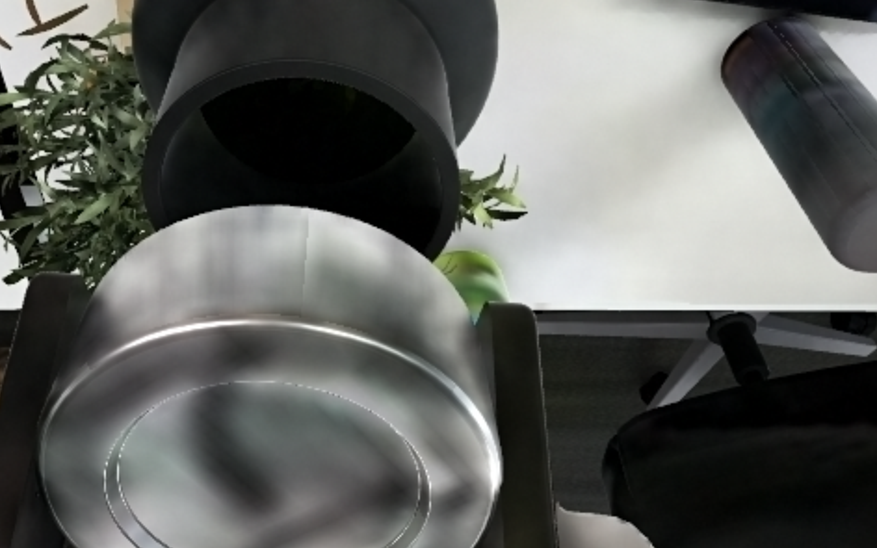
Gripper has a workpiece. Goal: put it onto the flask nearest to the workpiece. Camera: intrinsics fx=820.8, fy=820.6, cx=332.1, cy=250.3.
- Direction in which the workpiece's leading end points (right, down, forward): [0.02, -0.57, 0.82]
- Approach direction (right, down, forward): [0.03, -0.66, 0.75]
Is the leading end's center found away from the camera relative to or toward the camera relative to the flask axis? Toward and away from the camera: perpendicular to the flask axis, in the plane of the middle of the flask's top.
Away
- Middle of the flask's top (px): (300, 203)
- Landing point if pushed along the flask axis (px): (292, 264)
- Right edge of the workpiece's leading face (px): (477, 391)
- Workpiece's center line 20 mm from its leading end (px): (269, 483)
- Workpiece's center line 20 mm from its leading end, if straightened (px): (268, 495)
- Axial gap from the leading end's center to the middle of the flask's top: 22.9 mm
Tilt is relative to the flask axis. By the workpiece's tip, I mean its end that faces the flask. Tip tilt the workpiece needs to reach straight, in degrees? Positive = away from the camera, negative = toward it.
-7°
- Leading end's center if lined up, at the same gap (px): (290, 309)
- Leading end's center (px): (281, 372)
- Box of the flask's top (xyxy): [141, 58, 463, 314]
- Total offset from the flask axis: 13.1 mm
